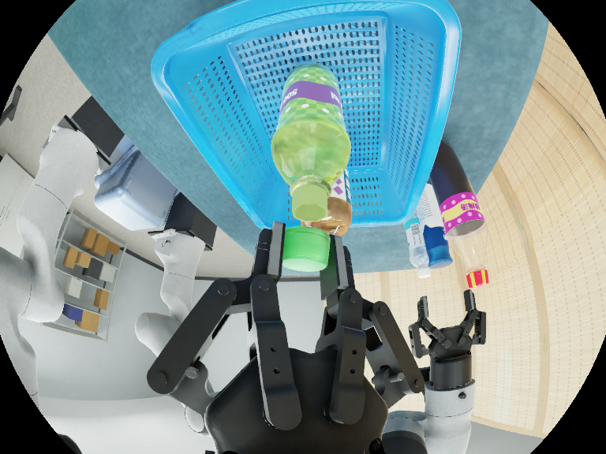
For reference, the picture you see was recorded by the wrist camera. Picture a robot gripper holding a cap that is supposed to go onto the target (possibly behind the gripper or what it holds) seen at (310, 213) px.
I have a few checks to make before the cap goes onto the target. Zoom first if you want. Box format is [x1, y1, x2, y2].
[240, 190, 340, 290]
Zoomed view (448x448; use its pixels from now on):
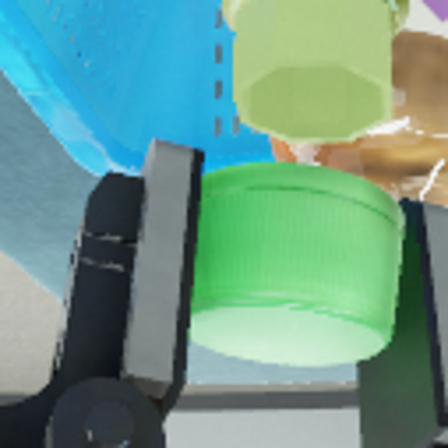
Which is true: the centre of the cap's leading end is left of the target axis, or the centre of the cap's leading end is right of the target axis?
left
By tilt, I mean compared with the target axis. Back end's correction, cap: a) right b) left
a
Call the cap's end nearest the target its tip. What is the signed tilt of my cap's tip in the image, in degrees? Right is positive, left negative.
3°
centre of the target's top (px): (314, 105)
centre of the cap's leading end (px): (293, 211)
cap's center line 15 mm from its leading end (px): (283, 313)
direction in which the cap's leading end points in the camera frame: [0.10, -0.89, 0.45]
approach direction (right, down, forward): [0.04, -0.88, 0.46]
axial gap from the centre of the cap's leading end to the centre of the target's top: 18.6 mm
